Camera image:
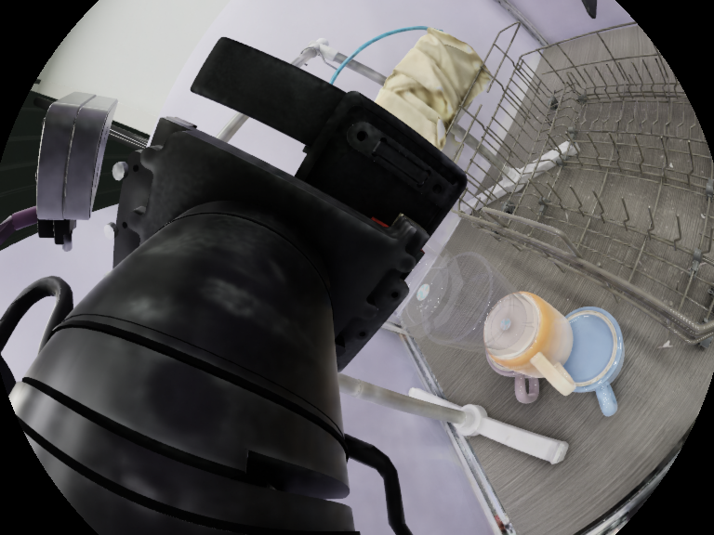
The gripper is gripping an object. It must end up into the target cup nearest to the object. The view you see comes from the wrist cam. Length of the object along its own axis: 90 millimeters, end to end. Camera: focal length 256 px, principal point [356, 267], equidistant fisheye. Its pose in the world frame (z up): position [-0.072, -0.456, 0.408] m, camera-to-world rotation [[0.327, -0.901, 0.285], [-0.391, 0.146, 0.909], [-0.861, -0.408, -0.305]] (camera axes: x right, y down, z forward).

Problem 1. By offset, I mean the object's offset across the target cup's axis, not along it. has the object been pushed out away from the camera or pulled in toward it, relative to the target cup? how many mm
pulled in toward the camera, 12.6 mm
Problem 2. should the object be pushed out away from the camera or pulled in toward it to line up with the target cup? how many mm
pushed out away from the camera, 12.6 mm
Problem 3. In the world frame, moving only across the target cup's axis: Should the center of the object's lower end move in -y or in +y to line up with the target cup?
+y
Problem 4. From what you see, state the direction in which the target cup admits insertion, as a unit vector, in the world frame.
[0.00, 0.00, -1.00]
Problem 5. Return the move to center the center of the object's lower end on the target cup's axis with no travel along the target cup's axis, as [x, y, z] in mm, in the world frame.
[11.8, 9.1, 0.0]
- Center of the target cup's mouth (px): [453, 296]
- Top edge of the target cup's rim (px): [472, 255]
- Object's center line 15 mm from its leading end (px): [413, 286]
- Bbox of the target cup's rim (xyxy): [423, 255, 489, 340]
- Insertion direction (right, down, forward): [0.86, 0.41, 0.30]
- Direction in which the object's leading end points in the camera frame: [0.83, 0.45, 0.32]
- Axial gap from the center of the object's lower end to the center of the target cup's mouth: 32.6 mm
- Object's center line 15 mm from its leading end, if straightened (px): [413, 287]
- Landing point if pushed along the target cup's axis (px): [457, 309]
